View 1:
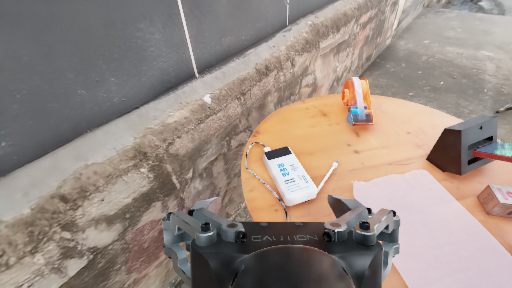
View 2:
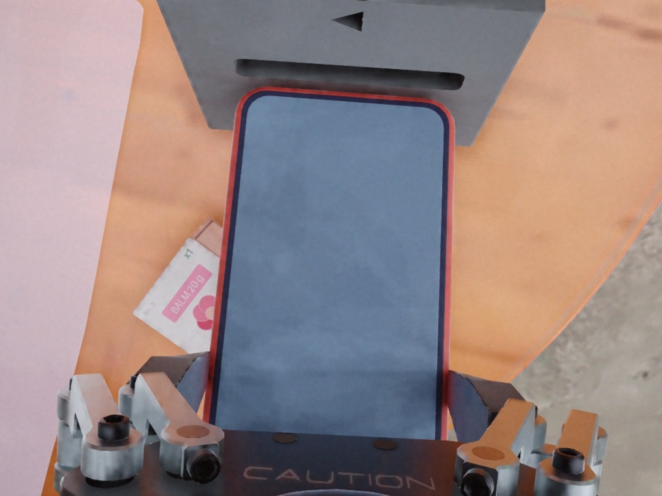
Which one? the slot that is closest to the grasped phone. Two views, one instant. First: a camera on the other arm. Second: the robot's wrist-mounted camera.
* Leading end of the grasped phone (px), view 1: (482, 148)
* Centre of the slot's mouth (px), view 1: (480, 143)
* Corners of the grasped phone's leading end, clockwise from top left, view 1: (471, 150), (492, 141), (492, 146), (471, 154)
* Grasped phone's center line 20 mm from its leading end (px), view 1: (494, 150)
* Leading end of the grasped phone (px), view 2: (346, 96)
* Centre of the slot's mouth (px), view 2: (348, 74)
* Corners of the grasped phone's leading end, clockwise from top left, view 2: (253, 83), (441, 97), (435, 109), (255, 96)
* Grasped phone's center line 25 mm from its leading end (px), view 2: (342, 161)
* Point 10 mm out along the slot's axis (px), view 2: (346, 101)
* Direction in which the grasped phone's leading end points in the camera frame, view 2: [0.07, -0.97, 0.24]
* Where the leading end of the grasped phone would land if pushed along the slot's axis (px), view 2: (347, 89)
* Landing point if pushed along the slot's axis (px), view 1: (480, 147)
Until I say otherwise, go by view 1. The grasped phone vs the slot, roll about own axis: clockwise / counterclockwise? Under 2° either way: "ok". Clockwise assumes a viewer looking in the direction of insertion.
ok
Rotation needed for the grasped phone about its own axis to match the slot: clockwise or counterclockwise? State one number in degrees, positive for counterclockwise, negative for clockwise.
+1.5
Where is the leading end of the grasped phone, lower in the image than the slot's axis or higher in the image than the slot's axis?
Lower
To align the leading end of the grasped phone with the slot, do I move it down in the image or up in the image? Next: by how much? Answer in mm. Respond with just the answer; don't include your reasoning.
10.3 mm up
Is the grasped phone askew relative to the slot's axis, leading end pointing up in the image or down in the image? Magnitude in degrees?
0.6° down
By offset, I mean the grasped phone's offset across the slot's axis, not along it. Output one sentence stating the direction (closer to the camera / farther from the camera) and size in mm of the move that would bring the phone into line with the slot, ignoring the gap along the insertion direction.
Move it 4.2 mm closer to the camera.
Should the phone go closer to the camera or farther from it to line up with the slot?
Closer
